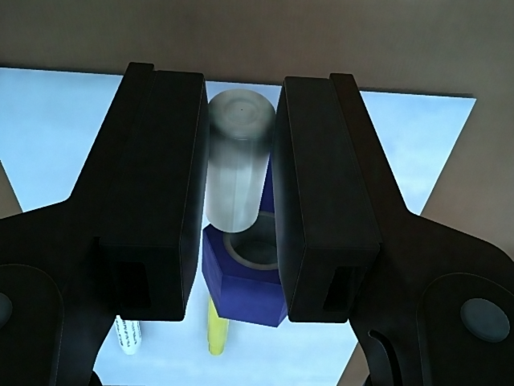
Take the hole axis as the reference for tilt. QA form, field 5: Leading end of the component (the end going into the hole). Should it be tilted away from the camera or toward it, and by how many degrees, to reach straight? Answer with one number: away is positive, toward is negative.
-13°

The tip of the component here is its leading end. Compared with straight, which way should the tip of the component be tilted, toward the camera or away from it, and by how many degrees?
Toward the camera, 13°

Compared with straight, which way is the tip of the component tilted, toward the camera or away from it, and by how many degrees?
Away from the camera, 13°

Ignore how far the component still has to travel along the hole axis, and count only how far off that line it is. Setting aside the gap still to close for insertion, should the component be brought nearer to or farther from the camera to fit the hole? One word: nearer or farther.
farther

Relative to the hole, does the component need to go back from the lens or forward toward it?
Back from the lens, 4.1 mm.

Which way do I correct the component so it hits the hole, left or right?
right

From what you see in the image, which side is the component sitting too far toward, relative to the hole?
The left

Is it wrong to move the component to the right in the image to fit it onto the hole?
No
